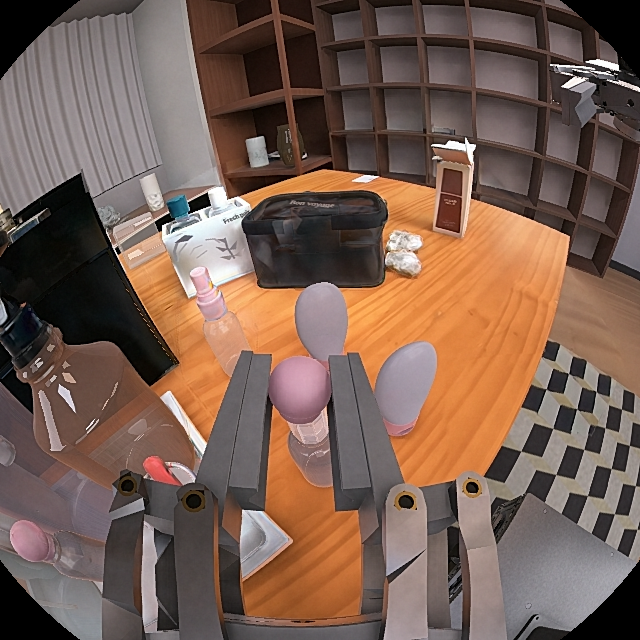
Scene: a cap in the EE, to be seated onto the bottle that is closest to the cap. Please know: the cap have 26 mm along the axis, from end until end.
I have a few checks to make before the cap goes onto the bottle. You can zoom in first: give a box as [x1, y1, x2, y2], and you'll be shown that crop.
[240, 360, 340, 460]
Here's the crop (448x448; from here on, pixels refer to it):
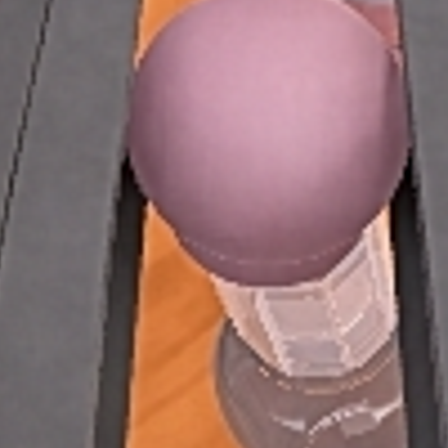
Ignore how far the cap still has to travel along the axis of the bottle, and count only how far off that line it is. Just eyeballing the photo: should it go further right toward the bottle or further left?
It should go further right.
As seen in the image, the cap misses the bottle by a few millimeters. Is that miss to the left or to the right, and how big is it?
To the left, 1.6 mm
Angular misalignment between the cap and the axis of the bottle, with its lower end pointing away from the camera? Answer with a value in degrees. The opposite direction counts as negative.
-1
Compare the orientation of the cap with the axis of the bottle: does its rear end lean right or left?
Right
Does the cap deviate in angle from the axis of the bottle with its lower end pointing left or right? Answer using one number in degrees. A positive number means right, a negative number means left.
-11
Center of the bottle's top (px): x=288, y=216
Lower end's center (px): x=267, y=204
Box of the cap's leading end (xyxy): [167, 126, 366, 289]
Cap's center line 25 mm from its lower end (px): x=269, y=34
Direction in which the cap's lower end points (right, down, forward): [-0.06, 0.78, 0.62]
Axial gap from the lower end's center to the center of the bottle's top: 2.7 mm
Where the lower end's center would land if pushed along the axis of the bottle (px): x=271, y=217
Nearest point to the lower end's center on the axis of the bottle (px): x=284, y=202
